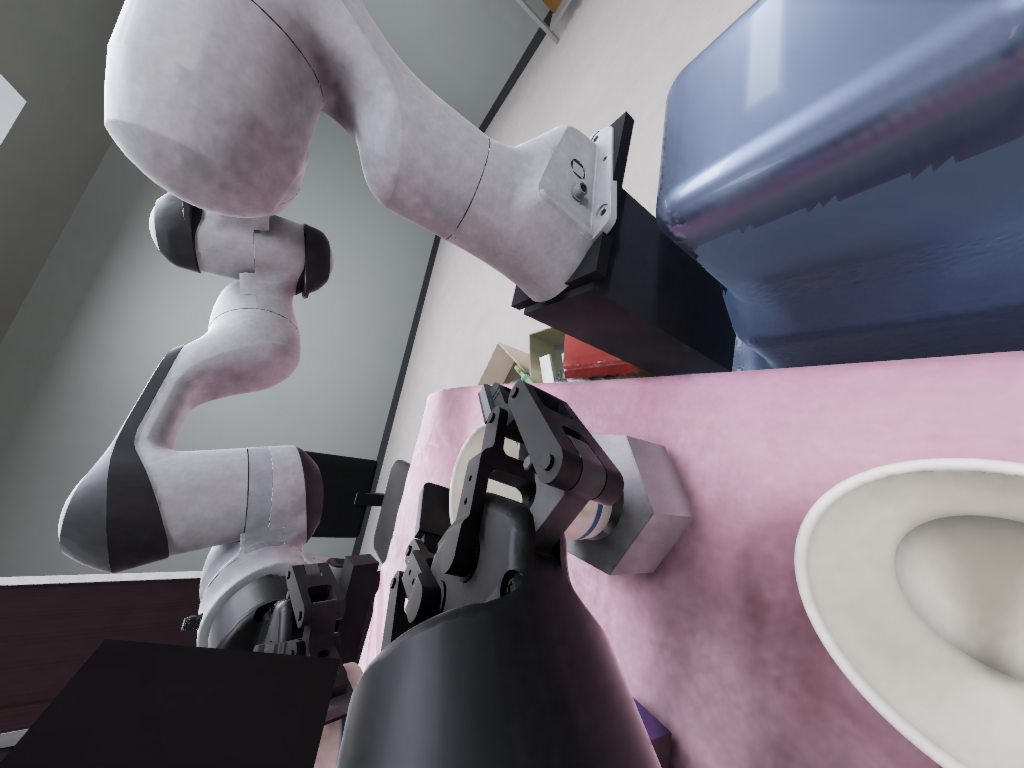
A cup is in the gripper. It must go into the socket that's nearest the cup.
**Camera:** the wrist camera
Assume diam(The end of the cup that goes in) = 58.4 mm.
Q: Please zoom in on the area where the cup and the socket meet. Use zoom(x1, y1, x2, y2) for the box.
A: zoom(440, 390, 680, 630)
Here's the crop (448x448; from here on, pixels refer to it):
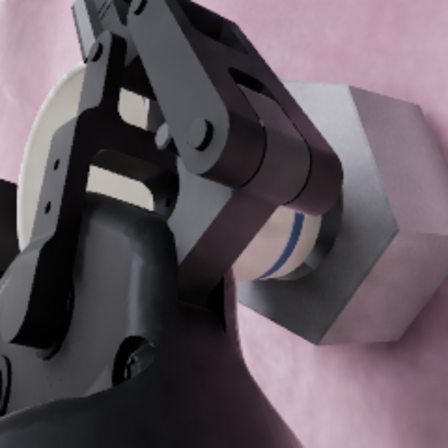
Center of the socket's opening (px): [277, 193]
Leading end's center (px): [263, 201]
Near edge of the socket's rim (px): [343, 200]
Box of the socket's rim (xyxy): [224, 115, 342, 279]
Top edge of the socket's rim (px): [280, 115]
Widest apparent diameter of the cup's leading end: 147 px
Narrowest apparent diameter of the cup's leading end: 109 px
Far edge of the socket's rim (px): [224, 187]
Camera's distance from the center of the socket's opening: 24.5 cm
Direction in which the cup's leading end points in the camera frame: [0.78, 0.29, 0.56]
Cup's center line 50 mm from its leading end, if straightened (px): [156, 189]
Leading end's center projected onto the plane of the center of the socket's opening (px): [275, 202]

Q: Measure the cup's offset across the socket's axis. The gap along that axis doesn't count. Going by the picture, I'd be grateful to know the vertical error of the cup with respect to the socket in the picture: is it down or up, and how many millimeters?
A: Down, 3 mm

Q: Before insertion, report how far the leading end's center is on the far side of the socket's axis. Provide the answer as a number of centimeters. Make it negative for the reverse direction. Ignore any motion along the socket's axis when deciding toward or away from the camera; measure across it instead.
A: 0.1

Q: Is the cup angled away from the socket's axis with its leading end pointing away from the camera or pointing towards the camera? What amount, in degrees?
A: Away, 4°

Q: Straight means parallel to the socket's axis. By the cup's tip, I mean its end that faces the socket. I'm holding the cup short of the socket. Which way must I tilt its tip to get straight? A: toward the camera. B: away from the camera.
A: A
